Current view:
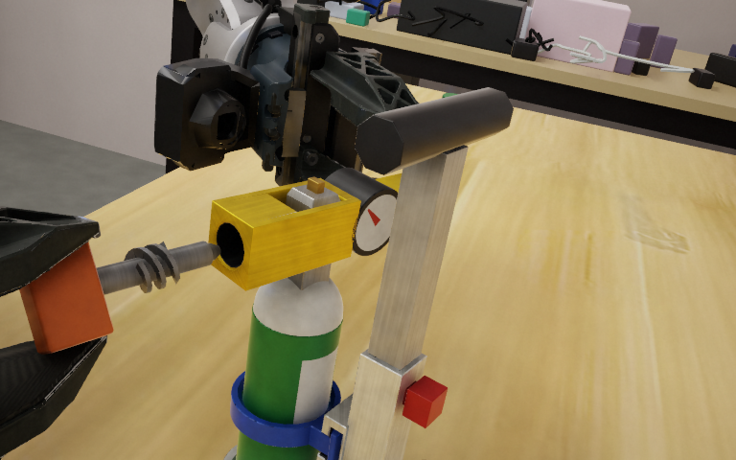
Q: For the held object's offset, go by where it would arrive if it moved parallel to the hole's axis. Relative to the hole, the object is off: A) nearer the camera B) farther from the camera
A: B

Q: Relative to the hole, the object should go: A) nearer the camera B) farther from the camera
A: A
